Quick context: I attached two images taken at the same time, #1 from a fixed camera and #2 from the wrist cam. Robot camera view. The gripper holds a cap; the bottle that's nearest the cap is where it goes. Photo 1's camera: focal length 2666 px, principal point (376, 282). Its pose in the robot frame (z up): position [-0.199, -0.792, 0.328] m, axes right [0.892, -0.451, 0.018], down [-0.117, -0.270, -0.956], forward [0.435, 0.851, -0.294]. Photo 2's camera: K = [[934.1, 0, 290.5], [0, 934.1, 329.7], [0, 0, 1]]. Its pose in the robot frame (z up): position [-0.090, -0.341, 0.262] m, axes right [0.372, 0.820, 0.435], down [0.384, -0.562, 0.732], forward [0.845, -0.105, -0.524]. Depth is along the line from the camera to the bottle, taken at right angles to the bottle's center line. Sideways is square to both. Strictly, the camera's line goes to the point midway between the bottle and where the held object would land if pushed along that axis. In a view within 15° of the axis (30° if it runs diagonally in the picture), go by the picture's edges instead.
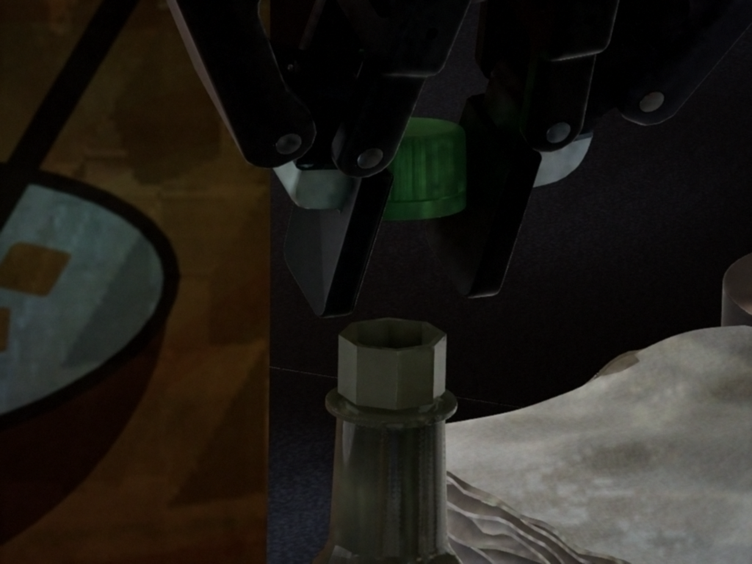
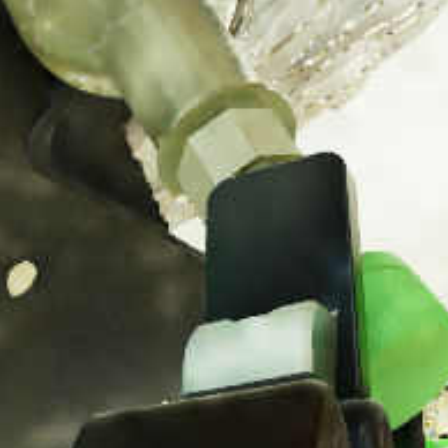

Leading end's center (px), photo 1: (398, 206)
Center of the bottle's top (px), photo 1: (392, 334)
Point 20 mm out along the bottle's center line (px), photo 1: (394, 236)
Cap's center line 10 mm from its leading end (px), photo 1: (398, 156)
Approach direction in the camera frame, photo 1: [-0.02, 0.96, 0.29]
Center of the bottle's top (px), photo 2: (262, 201)
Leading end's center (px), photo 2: (337, 315)
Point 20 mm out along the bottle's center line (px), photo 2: (316, 287)
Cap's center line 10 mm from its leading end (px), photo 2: (373, 361)
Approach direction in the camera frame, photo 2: [-0.43, -0.73, 0.52]
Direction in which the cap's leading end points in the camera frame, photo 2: [-0.50, -0.69, 0.53]
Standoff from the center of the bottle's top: 25.8 mm
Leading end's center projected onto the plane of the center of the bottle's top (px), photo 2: (266, 203)
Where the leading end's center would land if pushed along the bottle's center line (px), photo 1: (396, 333)
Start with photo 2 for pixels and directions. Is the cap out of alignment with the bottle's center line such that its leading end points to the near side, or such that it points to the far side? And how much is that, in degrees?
0°
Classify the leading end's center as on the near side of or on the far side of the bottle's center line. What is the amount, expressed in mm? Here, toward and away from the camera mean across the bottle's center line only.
0.9 mm to the far side
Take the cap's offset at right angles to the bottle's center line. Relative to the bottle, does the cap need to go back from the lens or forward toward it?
Forward toward the lens, 0.9 mm.
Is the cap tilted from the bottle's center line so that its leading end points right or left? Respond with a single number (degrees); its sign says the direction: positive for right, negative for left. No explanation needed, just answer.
-5
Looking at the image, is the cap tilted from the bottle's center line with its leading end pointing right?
No
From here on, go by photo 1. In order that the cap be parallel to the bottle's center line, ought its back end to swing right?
Yes
